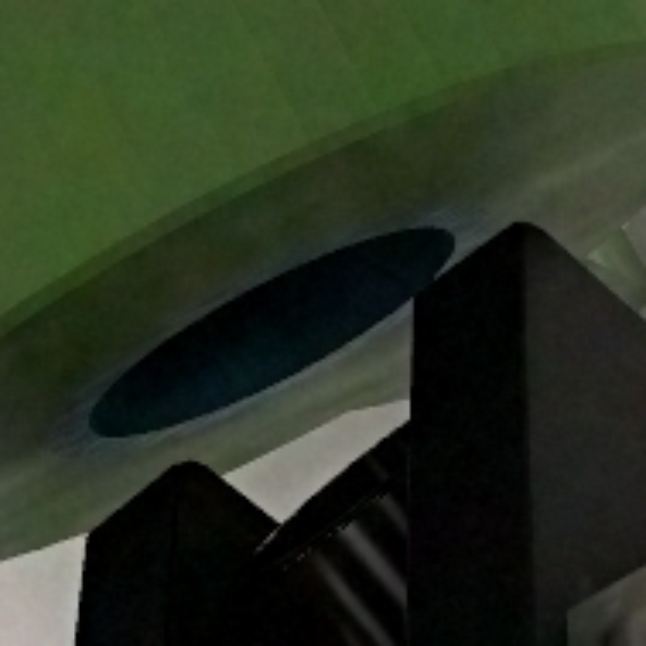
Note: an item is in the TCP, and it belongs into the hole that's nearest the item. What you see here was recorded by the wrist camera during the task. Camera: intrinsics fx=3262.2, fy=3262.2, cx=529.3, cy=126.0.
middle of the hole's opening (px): x=274, y=334
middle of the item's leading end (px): x=356, y=482
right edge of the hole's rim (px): x=455, y=238
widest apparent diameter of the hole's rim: 411 px
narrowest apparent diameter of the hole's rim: 96 px
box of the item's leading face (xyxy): [228, 377, 484, 588]
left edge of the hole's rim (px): x=91, y=431
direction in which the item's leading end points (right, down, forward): [-0.62, -0.78, -0.07]
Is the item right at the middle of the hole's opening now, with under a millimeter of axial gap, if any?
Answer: no
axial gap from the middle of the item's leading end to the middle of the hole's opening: 8 mm
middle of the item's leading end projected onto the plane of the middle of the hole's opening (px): x=277, y=333
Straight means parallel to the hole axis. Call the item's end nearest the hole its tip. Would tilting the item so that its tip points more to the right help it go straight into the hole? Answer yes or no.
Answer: yes
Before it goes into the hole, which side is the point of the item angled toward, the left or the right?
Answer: It's angled toward the left.
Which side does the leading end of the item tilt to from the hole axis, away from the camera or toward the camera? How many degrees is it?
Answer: toward, 18°
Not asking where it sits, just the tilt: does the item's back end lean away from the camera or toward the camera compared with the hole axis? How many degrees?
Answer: away, 18°
